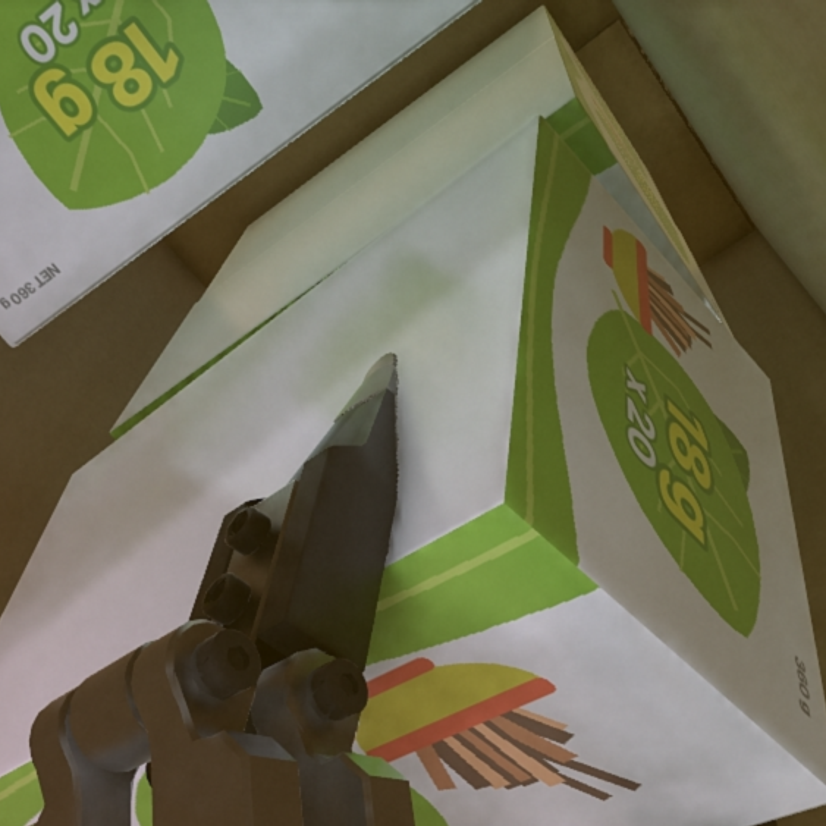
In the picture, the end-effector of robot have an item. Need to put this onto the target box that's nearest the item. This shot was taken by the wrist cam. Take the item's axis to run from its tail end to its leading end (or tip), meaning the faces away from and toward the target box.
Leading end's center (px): (391, 428)
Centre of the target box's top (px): (414, 395)
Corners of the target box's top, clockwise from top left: (105, 433), (576, 94), (743, 353), (289, 625)
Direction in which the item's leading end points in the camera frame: [0.11, -0.69, 0.72]
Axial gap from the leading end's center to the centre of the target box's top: 32 mm
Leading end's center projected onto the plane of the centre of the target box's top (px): (402, 368)

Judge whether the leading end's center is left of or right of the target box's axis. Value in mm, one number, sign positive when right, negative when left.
-4

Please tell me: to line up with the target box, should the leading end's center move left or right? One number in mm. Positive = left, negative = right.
-4

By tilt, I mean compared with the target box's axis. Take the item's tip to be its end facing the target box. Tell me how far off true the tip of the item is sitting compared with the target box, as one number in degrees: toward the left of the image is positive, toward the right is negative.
-2°

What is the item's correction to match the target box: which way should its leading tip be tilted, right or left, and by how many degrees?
Left, 2 degrees

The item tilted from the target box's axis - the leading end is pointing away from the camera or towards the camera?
Towards

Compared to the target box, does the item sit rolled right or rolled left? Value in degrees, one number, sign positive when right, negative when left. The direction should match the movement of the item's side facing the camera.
-5

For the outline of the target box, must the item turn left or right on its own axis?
Right

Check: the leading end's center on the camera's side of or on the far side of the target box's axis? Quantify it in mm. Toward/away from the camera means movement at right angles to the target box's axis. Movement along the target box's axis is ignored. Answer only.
Camera's side, 7 mm

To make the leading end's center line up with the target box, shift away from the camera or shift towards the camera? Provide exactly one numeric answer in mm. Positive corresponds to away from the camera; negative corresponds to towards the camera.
7
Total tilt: 15°
